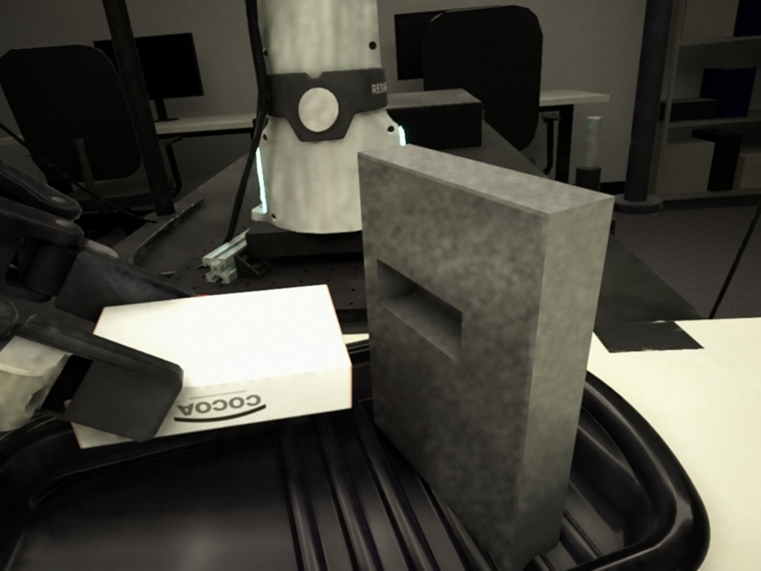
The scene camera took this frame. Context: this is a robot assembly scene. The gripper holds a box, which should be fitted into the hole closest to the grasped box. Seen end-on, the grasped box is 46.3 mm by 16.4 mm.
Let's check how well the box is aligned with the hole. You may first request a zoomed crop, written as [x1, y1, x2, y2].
[80, 111, 540, 571]
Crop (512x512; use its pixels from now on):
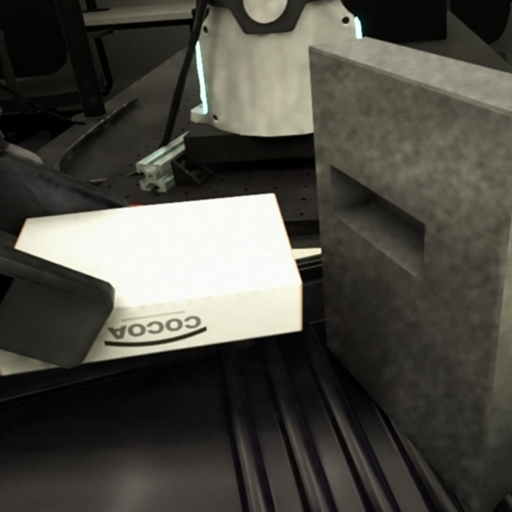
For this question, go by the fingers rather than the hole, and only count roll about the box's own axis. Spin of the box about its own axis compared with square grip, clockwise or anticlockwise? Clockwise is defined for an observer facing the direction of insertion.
Clockwise
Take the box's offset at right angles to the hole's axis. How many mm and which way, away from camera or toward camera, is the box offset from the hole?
11.2 mm away from the camera.
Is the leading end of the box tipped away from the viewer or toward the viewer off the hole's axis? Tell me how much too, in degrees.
Toward, 12°
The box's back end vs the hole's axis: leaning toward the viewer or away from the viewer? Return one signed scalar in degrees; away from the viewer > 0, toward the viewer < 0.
12
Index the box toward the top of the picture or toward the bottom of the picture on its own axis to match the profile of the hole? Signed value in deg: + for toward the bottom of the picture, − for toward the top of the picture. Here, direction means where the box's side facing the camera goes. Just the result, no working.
-5
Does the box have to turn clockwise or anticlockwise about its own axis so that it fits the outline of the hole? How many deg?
Anticlockwise, 5°
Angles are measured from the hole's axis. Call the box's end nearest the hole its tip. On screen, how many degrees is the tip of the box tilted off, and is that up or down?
12°, down
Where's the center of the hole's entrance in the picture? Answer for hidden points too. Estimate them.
[372, 218]
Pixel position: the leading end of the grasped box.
[287, 255]
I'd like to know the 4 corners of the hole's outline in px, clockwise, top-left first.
[330, 163], [425, 223], [423, 283], [332, 213]
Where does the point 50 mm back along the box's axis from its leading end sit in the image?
[105, 277]
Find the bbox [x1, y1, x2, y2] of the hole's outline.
[330, 163, 425, 283]
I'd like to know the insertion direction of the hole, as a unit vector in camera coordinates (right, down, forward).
[0.86, -0.26, 0.44]
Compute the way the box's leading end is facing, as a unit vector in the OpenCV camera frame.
[0.97, -0.10, 0.22]
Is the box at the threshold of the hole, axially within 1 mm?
No
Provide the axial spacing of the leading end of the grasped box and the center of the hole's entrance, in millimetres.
24.7 mm
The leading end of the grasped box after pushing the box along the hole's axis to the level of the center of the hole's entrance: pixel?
[358, 231]
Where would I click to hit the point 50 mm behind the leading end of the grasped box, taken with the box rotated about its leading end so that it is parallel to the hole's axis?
[109, 315]
